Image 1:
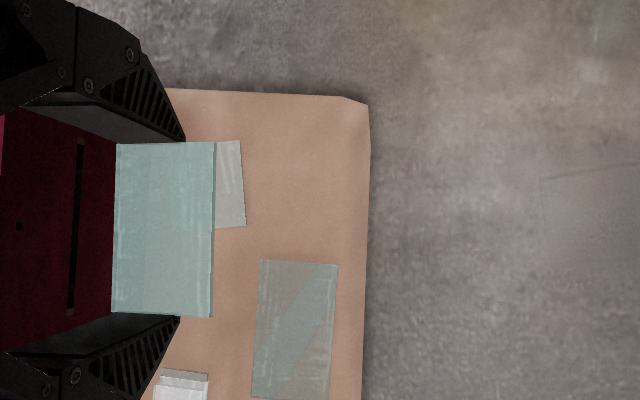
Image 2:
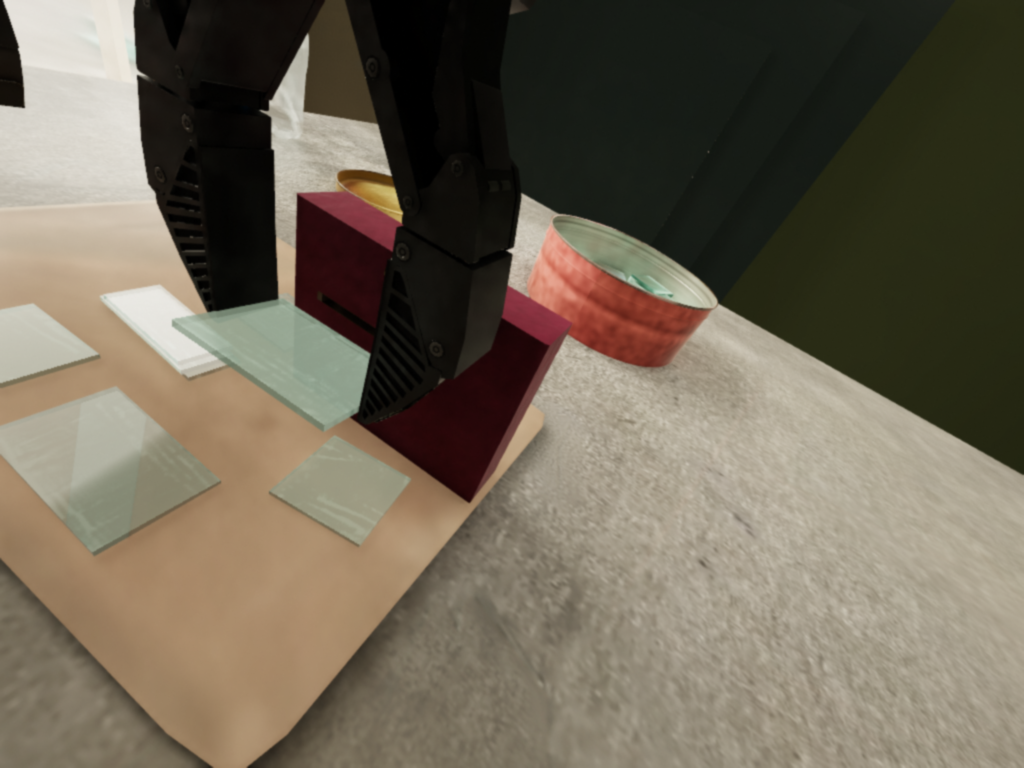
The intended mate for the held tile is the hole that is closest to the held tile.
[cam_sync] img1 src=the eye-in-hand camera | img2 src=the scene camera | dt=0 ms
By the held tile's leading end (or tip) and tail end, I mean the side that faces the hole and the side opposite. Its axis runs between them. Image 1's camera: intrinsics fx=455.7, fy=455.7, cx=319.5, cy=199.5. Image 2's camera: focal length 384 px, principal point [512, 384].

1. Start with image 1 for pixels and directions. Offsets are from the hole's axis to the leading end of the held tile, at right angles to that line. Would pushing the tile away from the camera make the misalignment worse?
No
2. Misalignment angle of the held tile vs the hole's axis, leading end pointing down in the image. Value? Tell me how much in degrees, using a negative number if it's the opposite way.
1.0
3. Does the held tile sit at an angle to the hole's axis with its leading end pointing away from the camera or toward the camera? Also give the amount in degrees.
away, 5.5 deg
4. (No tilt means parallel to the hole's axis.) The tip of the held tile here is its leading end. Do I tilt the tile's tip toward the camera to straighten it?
Yes.
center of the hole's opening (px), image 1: [75, 225]
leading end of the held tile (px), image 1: [116, 227]
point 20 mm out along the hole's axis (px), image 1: [118, 227]
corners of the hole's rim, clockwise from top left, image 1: [77, 143], [84, 145], [73, 307], [66, 309]
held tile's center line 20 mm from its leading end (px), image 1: [158, 228]
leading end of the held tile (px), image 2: [343, 339]
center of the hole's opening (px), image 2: [376, 333]
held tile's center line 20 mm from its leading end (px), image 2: [304, 352]
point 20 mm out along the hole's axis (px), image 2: [345, 347]
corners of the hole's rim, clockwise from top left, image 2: [322, 293], [436, 368], [434, 376], [321, 301]
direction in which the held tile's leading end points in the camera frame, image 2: [0.38, -0.36, 0.85]
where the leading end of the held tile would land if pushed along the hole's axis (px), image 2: [378, 324]
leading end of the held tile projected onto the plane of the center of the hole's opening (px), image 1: [67, 225]
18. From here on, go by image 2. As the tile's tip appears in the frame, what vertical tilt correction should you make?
Tip tilted up
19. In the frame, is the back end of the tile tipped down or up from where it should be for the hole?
up
